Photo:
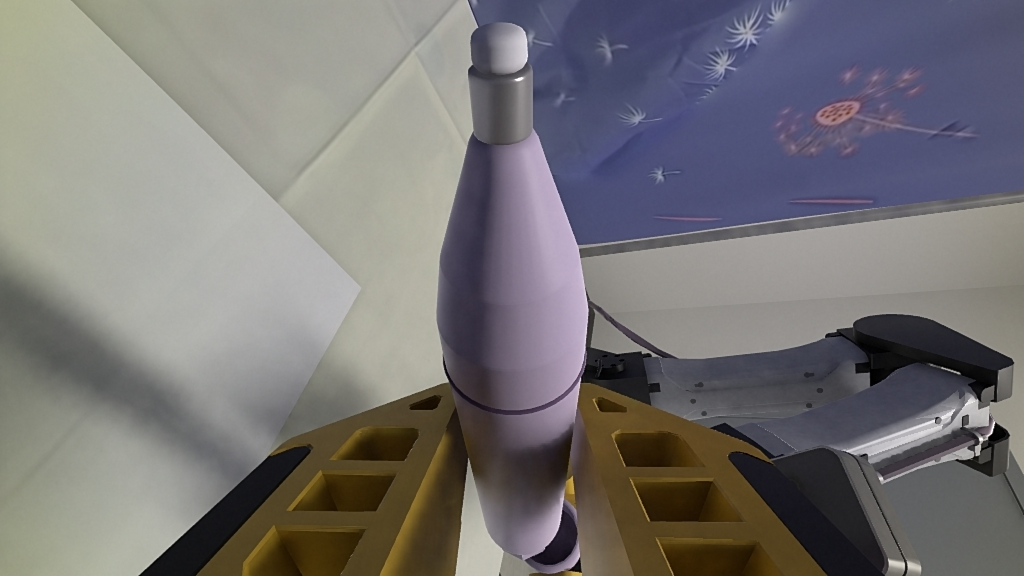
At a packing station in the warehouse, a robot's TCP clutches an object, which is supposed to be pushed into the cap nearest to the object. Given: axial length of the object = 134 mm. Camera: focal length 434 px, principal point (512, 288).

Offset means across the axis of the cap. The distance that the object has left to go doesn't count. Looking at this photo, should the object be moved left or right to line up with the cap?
It should be moved right.
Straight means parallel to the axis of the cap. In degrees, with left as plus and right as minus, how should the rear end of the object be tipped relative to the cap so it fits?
+7°
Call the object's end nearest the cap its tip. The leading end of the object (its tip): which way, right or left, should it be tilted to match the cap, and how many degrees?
Right, 7°
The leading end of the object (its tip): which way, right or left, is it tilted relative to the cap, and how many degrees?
Left, 7°
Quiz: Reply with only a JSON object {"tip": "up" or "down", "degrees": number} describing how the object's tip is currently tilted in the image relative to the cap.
{"tip": "down", "degrees": 6}
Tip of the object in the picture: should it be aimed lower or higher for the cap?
higher
